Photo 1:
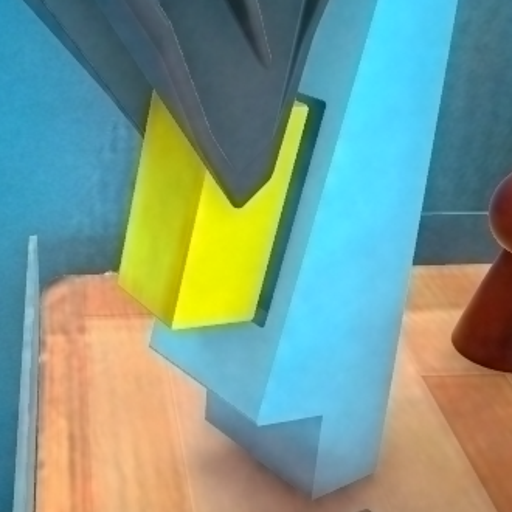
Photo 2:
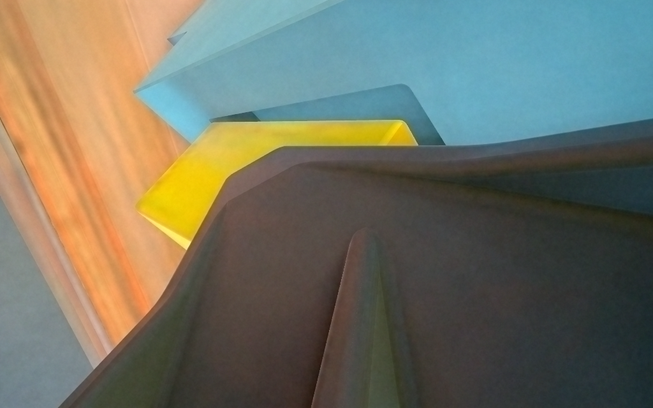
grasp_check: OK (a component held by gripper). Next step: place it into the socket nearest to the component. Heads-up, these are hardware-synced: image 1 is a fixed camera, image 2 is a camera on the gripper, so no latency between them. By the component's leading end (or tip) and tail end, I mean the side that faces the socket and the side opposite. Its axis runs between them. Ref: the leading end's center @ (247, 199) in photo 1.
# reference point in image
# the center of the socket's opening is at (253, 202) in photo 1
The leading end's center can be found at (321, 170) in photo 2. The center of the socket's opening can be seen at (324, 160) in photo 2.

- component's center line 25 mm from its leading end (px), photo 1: (171, 204)
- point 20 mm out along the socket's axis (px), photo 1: (197, 203)
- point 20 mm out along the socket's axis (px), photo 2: (274, 238)
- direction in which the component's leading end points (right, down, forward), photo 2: [0.56, -0.76, 0.33]
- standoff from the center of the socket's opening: 3 mm
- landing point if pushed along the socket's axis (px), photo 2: (327, 160)
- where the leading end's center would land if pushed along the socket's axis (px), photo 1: (254, 199)
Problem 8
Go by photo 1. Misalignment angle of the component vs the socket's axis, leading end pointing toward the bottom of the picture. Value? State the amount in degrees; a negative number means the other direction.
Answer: -2
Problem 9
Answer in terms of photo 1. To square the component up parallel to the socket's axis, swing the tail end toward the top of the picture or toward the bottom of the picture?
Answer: up
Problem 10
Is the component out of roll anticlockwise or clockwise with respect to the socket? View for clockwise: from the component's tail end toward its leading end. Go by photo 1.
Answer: clockwise
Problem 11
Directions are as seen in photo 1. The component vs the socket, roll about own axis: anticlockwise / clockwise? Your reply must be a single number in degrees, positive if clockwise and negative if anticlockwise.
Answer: 2
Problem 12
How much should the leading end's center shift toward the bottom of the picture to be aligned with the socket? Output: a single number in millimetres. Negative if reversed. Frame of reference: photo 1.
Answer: 1
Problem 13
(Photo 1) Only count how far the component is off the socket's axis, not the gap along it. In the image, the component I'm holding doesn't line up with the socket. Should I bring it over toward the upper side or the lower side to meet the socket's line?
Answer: lower
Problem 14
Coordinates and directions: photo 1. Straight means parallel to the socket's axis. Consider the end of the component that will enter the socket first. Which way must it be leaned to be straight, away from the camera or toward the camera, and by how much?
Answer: Away from the camera, 4°
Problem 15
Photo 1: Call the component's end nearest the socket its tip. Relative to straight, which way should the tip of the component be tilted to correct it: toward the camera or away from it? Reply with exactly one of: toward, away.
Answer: away
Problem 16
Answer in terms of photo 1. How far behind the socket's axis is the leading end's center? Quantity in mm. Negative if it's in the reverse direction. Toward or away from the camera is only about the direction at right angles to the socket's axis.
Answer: 0
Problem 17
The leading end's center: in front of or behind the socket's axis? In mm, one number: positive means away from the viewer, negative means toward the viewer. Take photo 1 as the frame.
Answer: 0
